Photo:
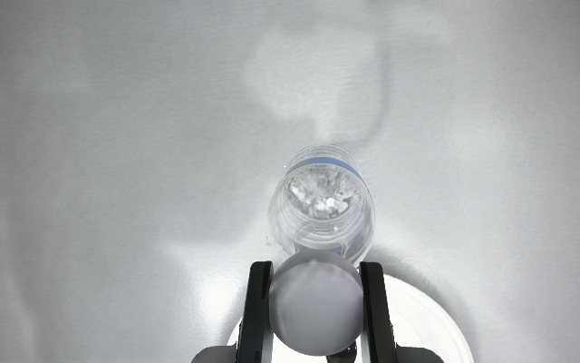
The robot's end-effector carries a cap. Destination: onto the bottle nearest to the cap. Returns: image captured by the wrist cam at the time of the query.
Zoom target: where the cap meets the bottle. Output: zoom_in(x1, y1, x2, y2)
zoom_in(200, 113, 450, 363)
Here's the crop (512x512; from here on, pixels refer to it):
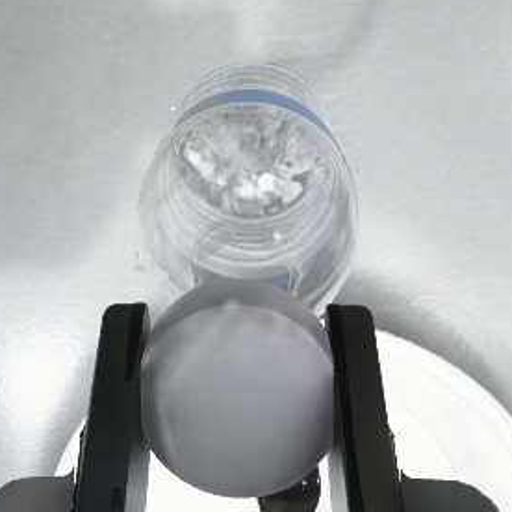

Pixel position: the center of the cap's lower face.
(238, 369)

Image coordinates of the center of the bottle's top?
(244, 286)

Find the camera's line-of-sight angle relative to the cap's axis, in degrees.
23°

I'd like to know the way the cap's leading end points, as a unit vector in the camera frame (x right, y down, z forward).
[0.07, -0.16, 0.98]

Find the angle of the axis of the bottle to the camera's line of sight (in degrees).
19°

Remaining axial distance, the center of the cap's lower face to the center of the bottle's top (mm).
57.3 mm

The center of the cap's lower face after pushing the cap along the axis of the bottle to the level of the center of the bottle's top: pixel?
(244, 256)

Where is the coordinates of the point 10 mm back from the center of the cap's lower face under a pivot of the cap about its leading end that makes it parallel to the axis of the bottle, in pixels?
(237, 399)

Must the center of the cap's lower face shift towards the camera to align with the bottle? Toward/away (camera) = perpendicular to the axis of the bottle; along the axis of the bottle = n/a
No

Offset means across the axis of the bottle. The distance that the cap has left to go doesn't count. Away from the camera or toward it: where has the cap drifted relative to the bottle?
Toward it
